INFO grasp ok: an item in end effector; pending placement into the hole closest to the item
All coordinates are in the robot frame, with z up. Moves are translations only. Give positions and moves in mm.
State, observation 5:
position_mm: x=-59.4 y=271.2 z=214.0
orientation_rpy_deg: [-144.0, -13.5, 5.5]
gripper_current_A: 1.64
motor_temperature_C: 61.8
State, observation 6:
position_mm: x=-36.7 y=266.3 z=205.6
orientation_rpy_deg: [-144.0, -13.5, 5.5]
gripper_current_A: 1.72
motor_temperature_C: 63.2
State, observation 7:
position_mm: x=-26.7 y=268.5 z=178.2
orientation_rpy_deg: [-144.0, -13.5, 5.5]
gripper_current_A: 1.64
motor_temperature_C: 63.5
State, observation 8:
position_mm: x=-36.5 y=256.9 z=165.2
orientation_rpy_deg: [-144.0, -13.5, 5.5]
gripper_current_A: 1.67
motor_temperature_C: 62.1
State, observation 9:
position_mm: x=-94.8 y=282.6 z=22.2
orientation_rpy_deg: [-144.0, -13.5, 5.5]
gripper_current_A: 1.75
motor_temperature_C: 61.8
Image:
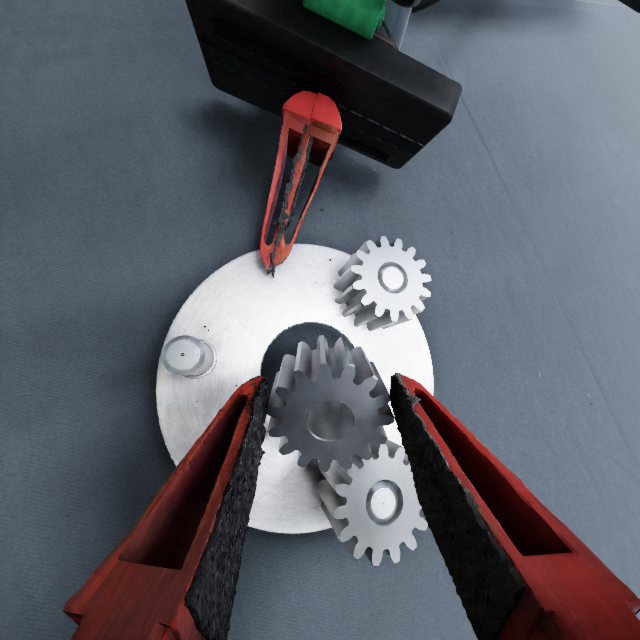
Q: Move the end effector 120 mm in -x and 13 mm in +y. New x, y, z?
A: x=-214.8 y=295.6 z=22.2
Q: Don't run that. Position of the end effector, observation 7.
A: x=-26.7 y=268.5 z=178.2
